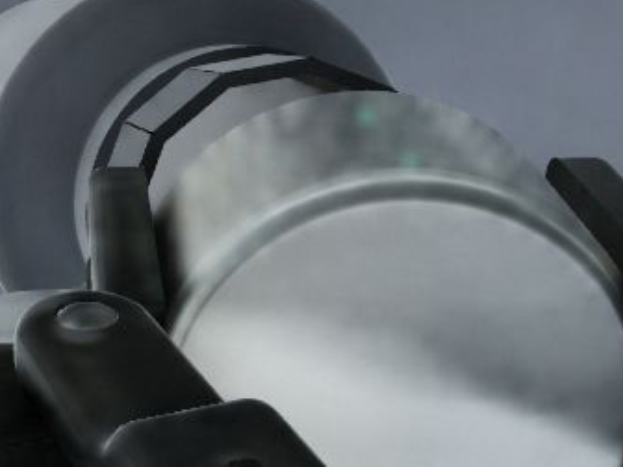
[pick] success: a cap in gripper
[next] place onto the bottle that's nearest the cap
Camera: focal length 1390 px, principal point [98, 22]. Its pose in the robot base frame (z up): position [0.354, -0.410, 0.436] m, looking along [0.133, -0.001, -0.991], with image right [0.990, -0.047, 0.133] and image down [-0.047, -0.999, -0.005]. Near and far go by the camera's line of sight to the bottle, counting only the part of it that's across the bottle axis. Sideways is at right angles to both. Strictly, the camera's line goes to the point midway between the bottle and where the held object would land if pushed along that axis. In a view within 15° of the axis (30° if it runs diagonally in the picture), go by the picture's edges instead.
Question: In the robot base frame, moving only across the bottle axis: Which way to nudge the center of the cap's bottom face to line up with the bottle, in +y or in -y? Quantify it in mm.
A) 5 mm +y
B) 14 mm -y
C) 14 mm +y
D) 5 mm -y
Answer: A

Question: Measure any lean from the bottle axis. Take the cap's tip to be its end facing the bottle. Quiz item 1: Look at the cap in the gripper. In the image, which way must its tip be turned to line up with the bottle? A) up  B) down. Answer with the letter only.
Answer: B

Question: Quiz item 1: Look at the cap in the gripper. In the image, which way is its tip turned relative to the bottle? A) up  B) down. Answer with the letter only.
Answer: A

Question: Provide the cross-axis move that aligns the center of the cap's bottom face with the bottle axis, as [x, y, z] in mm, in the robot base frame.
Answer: [-2.3, 5.2, 0.0]

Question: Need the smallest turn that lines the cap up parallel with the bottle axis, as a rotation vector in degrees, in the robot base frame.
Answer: [-16, 8, 0]

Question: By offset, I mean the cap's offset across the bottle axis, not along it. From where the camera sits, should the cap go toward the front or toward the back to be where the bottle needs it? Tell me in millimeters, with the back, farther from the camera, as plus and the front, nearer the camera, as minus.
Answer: -5 mm

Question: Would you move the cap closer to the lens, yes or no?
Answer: Yes

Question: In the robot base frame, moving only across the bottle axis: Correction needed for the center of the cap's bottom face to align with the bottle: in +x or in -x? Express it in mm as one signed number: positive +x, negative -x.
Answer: -2
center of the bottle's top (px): [296, 235]
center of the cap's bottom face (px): [353, 298]
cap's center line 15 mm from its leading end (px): [379, 366]
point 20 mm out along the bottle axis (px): [346, 262]
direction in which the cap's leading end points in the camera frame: [0.00, -0.27, 0.96]
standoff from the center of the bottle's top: 15 mm
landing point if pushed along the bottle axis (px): [316, 276]
